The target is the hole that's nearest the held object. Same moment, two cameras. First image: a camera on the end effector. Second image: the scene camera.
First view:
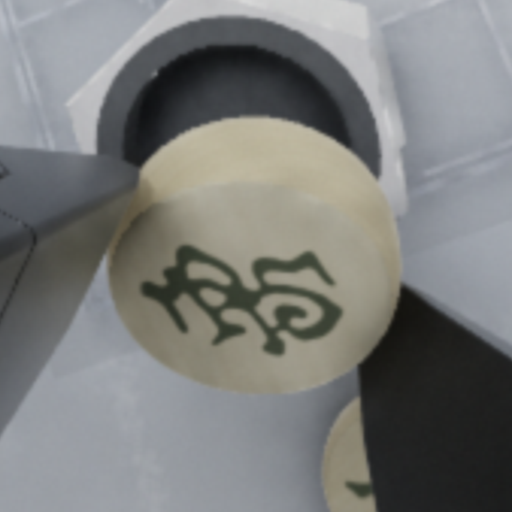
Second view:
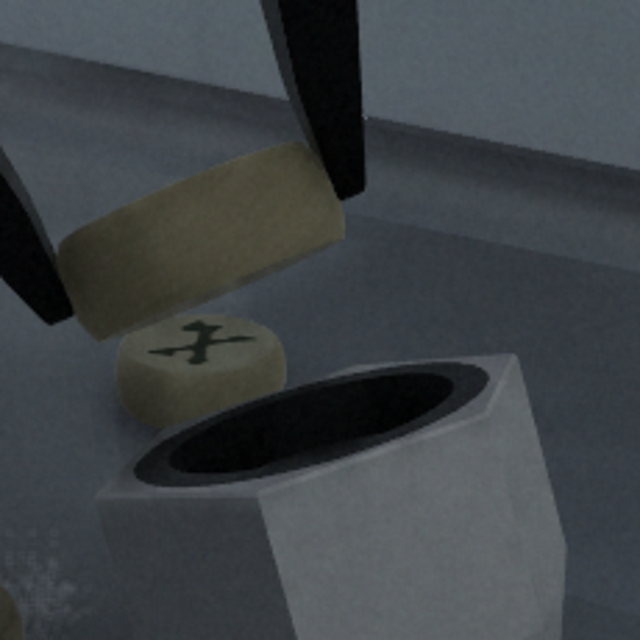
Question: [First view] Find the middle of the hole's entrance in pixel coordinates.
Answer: [235, 157]
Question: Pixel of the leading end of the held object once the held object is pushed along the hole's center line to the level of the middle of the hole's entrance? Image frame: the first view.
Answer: [276, 166]
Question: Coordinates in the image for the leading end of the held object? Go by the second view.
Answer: [222, 290]
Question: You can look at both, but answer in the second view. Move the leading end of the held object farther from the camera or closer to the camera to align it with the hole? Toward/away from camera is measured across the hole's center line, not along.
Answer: farther
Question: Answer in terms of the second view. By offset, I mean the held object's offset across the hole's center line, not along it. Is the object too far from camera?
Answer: No
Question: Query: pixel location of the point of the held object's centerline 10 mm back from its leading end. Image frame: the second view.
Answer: [191, 218]
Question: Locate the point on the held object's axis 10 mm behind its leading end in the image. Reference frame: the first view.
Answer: [252, 277]
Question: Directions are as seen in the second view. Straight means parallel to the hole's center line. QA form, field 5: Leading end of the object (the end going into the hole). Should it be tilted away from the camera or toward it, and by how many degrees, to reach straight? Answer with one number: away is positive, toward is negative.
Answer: 10.2°
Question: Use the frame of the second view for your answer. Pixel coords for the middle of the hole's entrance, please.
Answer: [311, 421]
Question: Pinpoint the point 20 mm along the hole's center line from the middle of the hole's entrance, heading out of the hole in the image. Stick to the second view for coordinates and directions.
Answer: [270, 273]
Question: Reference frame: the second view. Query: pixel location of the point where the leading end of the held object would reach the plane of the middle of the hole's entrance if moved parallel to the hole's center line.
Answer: [263, 438]
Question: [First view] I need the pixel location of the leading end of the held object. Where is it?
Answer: [260, 223]
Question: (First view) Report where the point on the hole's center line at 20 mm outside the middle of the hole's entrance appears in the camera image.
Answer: [210, 213]
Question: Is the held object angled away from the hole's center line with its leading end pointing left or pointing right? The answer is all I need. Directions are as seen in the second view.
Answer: right
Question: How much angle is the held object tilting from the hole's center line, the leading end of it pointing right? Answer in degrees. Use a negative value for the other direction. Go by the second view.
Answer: 7.7
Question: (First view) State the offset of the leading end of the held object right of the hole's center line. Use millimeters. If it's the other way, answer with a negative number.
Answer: 6.8
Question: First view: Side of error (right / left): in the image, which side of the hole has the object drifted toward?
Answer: Right
